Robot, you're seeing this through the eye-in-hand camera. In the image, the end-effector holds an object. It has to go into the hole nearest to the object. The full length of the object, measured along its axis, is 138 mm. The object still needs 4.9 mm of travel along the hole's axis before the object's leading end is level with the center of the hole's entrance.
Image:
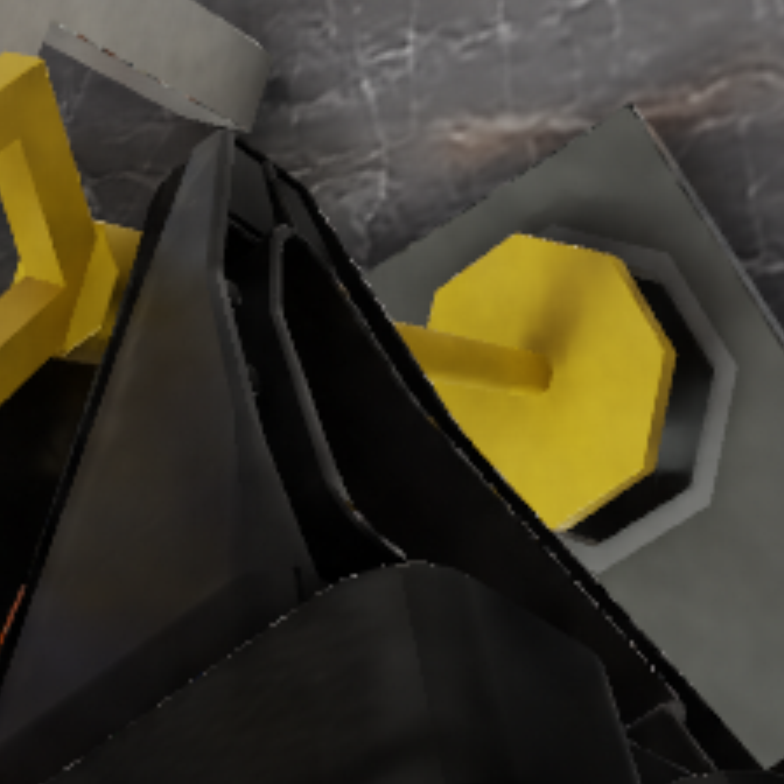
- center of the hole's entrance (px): [573, 389]
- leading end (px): [546, 377]
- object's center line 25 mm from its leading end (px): [471, 362]
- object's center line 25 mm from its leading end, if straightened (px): [497, 357]
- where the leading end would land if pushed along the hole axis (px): [555, 380]
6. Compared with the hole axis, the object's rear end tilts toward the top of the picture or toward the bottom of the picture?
down
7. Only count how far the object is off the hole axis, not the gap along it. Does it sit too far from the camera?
Yes.
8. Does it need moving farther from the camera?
No.
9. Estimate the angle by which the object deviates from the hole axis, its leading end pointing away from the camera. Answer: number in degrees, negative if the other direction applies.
-8
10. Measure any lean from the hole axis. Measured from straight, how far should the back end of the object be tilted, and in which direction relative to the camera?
8°, toward the camera
